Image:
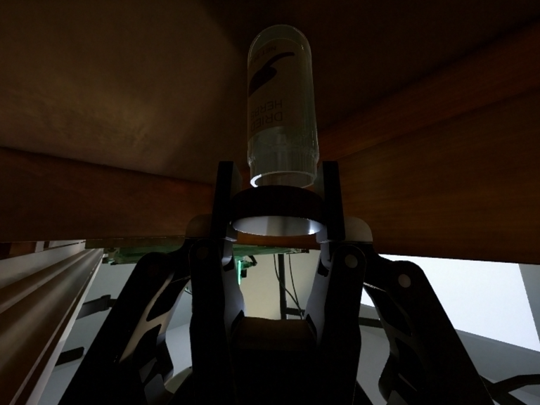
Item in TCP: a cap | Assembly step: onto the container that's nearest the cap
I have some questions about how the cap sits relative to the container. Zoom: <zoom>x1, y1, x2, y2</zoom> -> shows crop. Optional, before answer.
<zoom>190, 100, 380, 290</zoom>
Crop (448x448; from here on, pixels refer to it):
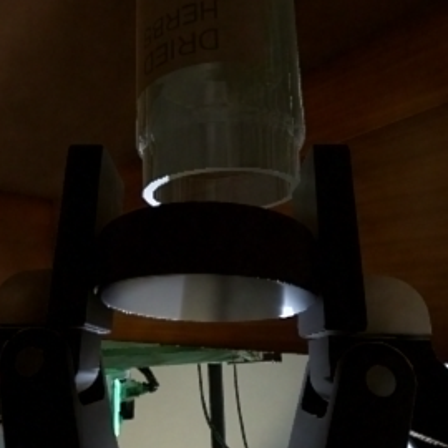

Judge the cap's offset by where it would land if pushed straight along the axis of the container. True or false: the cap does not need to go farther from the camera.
False

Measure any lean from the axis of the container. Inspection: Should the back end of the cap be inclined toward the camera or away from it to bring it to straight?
The back end should be inclined 11° away from the camera.

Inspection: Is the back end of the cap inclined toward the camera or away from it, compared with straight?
The back end is inclined 11° toward the camera.

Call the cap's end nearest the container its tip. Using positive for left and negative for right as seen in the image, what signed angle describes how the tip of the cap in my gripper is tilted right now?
-3°
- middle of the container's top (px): [221, 195]
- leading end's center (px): [205, 247]
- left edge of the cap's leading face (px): [103, 246]
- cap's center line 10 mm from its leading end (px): [204, 293]
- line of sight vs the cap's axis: 70°
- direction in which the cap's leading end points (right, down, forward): [0.03, -0.93, 0.36]
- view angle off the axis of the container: 74°
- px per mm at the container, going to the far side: 1.2
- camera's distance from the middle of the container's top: 9.9 cm
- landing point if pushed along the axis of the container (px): [203, 180]
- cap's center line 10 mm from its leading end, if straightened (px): [207, 294]
